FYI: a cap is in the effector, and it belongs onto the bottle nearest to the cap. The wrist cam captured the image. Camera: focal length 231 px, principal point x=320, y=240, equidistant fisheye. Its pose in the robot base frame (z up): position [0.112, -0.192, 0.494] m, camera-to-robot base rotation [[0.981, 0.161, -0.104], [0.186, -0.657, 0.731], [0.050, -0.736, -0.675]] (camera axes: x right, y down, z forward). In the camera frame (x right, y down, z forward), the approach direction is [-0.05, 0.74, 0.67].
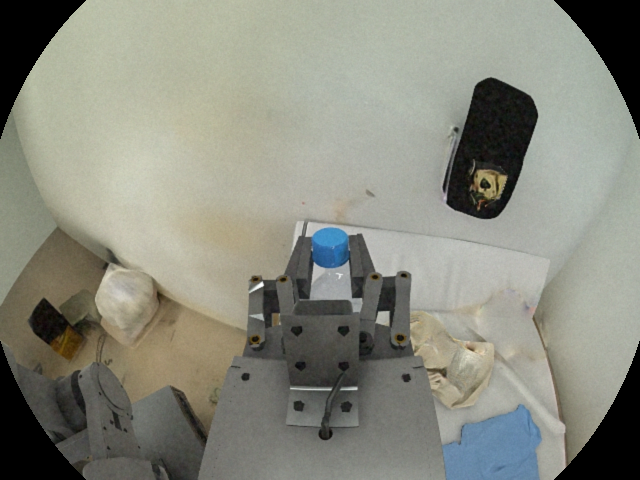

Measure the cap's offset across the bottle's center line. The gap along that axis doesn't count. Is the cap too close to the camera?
No.

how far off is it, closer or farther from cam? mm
farther, 6.2 mm

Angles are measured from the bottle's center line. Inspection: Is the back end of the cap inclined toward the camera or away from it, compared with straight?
The back end is inclined 6° away from the camera.

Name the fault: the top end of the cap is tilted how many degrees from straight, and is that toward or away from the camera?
6 degrees away from the camera

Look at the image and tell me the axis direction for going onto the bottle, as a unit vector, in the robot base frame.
[0.00, 0.00, -1.00]

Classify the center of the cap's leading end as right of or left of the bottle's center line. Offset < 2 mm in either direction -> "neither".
Left

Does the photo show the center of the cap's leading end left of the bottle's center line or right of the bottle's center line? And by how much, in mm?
9.2 mm left

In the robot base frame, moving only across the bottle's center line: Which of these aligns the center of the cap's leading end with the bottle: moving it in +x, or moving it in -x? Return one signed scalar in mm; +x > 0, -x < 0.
+9.4

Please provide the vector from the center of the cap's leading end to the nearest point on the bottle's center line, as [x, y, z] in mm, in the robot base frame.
[9.4, -5.9, 0.0]

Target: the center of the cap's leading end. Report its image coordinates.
x=330, y=255

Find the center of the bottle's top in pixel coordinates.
x=339, y=268

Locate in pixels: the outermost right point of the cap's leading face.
x=349, y=256

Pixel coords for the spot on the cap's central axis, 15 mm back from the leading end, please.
x=330, y=242

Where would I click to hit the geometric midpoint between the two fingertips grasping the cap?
x=330, y=246

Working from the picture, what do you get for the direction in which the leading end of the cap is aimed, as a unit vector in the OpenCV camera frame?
[0.07, 0.82, 0.57]

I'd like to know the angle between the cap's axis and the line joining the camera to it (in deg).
51

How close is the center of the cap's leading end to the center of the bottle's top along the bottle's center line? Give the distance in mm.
7.5 mm

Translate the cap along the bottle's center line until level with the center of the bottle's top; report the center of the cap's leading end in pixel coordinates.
x=330, y=261
